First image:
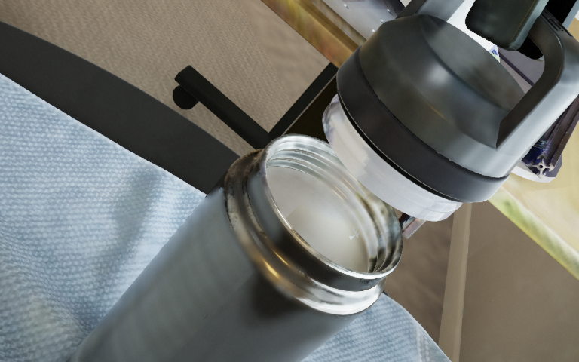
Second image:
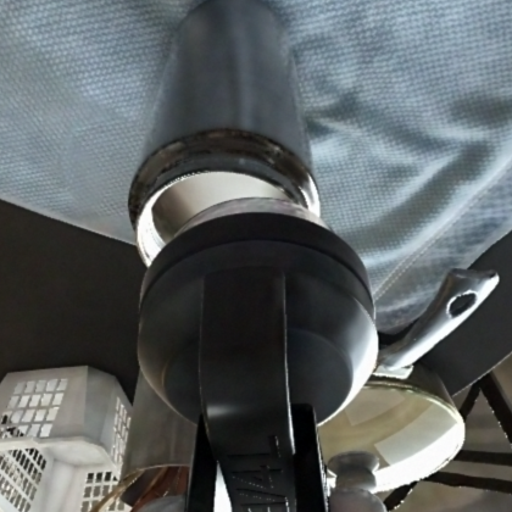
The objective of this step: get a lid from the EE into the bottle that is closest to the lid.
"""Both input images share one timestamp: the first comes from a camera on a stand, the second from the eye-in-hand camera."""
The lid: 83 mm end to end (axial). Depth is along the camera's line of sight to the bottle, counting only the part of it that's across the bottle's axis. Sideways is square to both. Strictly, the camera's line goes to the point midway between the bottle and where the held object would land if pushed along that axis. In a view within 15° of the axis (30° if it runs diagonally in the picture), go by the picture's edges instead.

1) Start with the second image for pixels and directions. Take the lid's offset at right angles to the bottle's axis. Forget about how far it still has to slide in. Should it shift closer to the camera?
No
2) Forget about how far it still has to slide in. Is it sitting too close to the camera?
Yes
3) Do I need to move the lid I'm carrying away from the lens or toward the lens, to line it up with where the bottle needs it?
I need to move it away from the lens.
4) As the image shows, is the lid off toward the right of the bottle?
Yes
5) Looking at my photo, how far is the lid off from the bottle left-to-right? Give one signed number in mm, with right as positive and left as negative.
+12.8 mm
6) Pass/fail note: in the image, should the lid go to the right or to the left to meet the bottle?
To the left
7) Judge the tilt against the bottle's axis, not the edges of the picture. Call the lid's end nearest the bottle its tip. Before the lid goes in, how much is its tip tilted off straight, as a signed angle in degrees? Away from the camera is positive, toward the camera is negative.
+4.8°
